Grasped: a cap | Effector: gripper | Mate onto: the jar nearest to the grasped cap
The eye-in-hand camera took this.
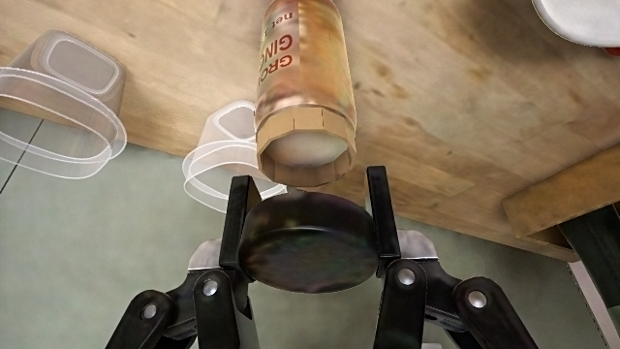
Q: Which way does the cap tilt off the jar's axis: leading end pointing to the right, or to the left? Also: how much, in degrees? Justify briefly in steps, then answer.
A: Leading end at (310,230)
10 mm back along its center line: (309,254)
If it were straight, that would be at (311,256)
The difference has a component of 2.3 px to the left
At about 2.83 px/mm, that's 2.3 / 2.83 = 0.8 mm
Its tail end leans asin(0.8 / 10) = 5° that way, so its leading end points to the right
So: 5° right
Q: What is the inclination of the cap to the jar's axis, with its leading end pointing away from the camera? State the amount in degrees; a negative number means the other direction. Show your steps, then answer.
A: If it were straight, the cap would be seen about 66° from end-on
It's seen about 59° from end-on
Its tail end leans 66 - 59 = 7° nearer to the camera, so its leading end points further from the camera
So: 7
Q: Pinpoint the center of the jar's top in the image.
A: (307,161)
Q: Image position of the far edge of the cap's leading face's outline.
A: (311,259)
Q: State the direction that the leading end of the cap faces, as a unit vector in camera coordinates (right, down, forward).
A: [0.04, -0.76, 0.65]
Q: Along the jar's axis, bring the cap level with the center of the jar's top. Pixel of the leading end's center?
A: (306,162)
